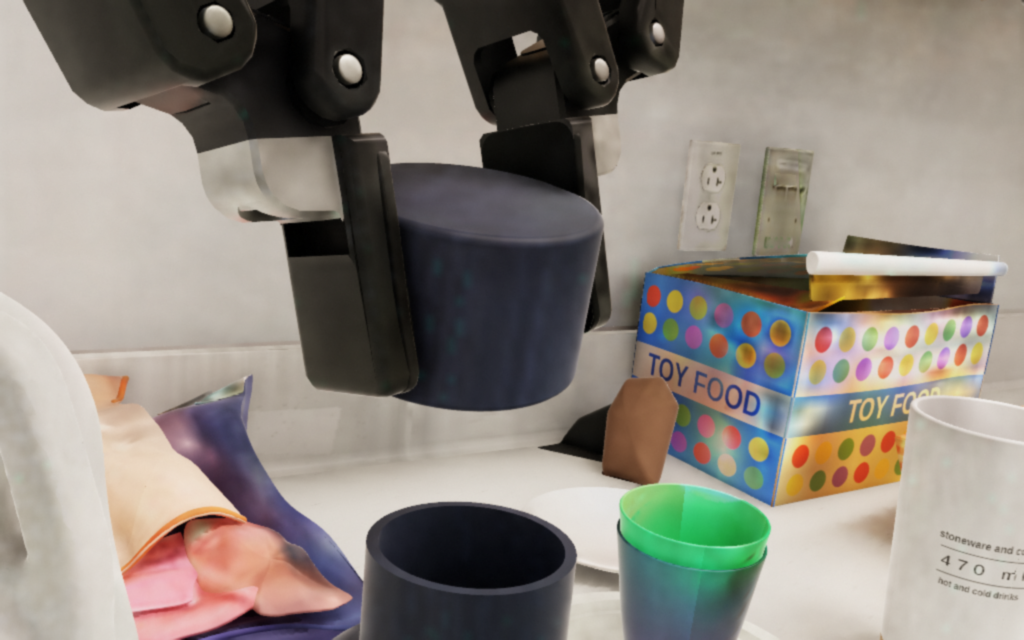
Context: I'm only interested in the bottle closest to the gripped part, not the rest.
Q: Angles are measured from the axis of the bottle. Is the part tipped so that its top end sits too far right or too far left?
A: right
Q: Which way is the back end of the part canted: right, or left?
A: It's canted right.
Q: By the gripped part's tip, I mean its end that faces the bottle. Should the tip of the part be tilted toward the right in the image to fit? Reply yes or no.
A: yes
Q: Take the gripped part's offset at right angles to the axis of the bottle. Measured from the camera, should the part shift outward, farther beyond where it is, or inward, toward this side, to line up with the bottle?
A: Inward
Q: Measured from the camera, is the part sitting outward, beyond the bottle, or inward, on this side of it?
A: Outward
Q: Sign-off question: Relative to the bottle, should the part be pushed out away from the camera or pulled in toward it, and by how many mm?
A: In toward the camera, 5.4 mm
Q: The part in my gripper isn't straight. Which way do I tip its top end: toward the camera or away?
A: Away from the camera.
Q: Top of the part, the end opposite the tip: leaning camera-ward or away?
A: Camera-ward
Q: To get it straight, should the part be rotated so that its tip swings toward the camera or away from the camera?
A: Toward the camera
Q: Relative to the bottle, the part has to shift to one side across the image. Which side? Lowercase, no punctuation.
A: right
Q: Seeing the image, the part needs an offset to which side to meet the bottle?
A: The right
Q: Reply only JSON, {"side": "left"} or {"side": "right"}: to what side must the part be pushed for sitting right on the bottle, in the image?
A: {"side": "right"}
